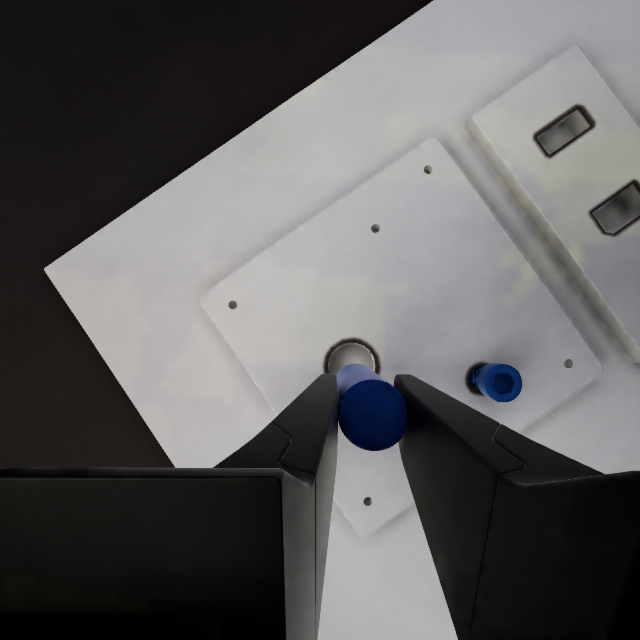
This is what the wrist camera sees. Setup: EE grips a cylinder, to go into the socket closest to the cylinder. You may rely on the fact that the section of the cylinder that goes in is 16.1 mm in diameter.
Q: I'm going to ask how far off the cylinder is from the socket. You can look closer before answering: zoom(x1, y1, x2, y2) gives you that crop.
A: zoom(270, 310, 430, 470)
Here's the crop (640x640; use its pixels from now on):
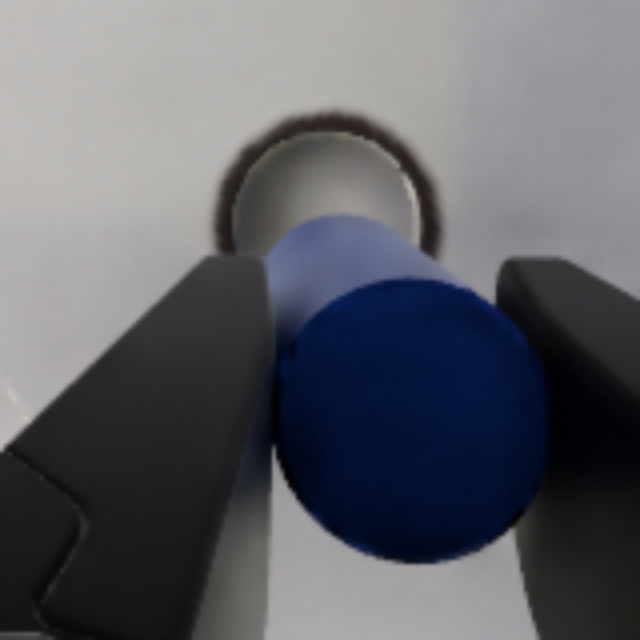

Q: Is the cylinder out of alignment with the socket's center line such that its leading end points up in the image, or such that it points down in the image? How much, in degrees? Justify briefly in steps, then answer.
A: Leading end at [344, 307]
30 mm back along its center line: [380, 365]
If it were straight, that would be at [375, 368]
The difference has a component of 3.8 px up in the image
At about 15.1 px/mm, that's 3.8 / 15.1 = 0.3 mm
Its tail end leans asin(0.3 / 30) = 1° that way, so its leading end points down in the image
Final answer: Down, 1°

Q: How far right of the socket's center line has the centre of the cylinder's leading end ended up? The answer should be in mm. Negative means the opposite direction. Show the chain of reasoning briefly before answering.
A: Leading end at [344, 307], socket at [326, 226]
Gap along the axis ≈ 15.4 mm
Pushed straight in, it lands at [333, 285]
Its miss has a component of 6.6 px right
Scale that way ≈ 10.59 px/mm
Offset = 6.6 / 10.59 = 0.6 mm
Final answer: 0.6

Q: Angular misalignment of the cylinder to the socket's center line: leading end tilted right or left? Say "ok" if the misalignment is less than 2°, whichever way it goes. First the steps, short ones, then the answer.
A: Leading end at [344, 307]
30 mm back along its center line: [380, 365]
If it were straight, that would be at [375, 368]
The difference has a component of 4.9 px right
At about 15.05 px/mm, that's 4.9 / 15.05 = 0.3 mm
Its tail end leans asin(0.3 / 30) = 1° that way, so its leading end points left
Final answer: ok

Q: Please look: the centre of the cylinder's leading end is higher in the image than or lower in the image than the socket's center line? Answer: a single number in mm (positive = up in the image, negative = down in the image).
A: -5.5
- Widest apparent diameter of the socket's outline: 192 px
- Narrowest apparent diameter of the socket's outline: 189 px
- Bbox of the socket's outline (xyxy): [231, 130, 421, 321]
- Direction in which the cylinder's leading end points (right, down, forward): [0.01, 0.04, 1.00]
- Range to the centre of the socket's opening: 15.5 cm
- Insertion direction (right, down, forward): [0.02, 0.03, 1.00]
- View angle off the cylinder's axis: 9°
